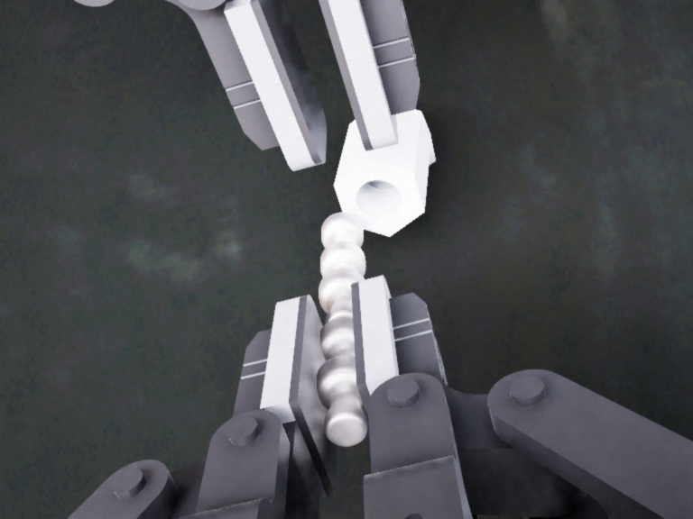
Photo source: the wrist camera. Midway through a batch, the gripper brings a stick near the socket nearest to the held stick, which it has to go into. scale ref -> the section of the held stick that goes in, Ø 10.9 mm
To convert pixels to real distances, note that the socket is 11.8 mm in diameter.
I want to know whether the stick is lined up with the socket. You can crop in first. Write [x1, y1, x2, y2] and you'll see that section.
[260, 80, 500, 320]
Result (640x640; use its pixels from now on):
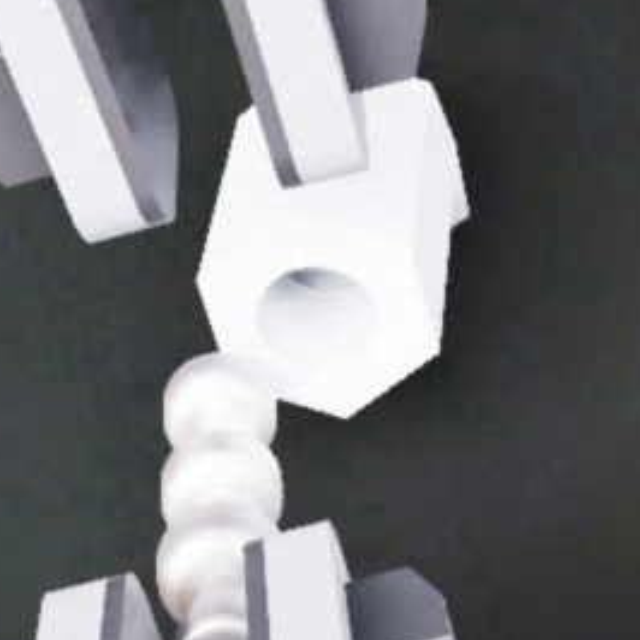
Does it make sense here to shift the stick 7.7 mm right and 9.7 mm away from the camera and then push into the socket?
No. That move goes the wrong way. Tilt the stick's back end 6° left and 11° away from the camera, pivoting on its leading end. Move the stick 7.7 mm right and 9.7 mm towards the camera. Then guide it straight in.
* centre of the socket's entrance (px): (317, 319)
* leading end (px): (219, 401)
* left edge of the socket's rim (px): (256, 307)
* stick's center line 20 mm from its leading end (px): (221, 502)
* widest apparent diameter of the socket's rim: 124 px
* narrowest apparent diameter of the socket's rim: 102 px
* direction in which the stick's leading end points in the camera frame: [-0.01, -0.48, 0.88]
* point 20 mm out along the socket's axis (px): (296, 445)
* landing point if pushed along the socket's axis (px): (223, 384)
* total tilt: 12°
